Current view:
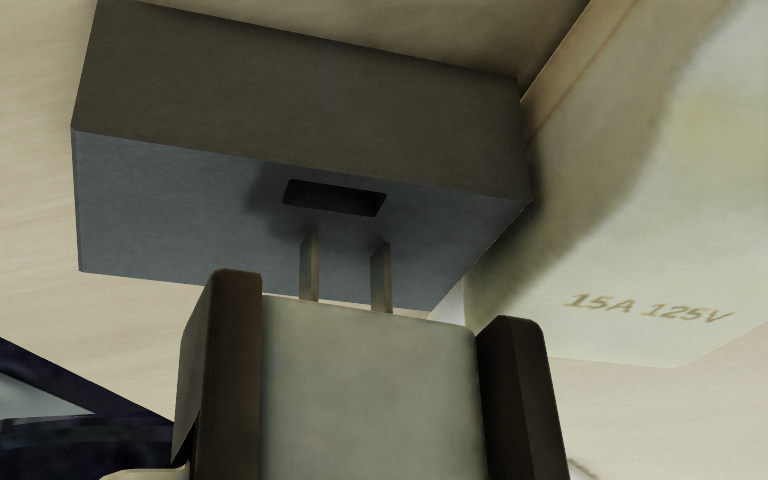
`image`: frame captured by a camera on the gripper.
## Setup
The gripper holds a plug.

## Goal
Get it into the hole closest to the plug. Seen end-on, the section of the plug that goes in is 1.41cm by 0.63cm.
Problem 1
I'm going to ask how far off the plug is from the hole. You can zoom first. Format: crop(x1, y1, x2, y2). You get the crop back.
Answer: crop(160, 40, 600, 480)
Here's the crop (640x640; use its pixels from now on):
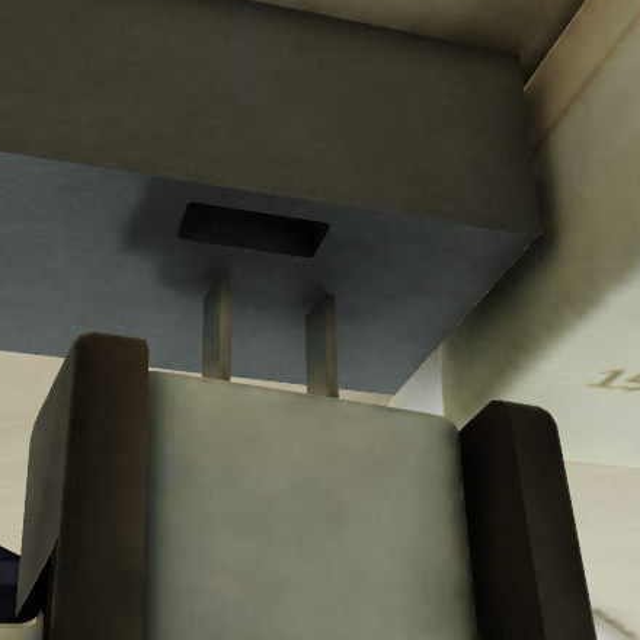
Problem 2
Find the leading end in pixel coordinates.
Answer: [269, 295]
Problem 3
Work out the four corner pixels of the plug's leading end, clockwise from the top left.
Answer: [220, 271], [336, 294], [314, 317], [201, 296]
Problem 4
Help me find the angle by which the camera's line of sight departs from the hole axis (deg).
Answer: 58°
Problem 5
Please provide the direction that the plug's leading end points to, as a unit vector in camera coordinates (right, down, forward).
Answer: [-0.03, -0.88, 0.48]
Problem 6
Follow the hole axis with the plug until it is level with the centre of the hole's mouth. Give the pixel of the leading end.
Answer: [269, 288]
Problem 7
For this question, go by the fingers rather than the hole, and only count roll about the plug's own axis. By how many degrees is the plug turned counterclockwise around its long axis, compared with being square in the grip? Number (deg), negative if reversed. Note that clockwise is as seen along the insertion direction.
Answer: -2
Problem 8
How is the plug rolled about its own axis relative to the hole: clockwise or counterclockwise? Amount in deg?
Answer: Clockwise, 8°
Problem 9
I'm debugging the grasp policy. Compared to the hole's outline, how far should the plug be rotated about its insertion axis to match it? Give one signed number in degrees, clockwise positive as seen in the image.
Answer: -8°
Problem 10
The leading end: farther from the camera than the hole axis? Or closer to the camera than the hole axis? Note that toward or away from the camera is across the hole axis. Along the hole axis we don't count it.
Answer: Farther
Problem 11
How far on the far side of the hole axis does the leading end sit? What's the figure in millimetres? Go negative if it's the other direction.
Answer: 12
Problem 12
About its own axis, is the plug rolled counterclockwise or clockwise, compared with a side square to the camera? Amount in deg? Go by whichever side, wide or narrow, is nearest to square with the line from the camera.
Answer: Clockwise, 23°
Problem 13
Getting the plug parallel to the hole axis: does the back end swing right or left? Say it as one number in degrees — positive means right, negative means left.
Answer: -1
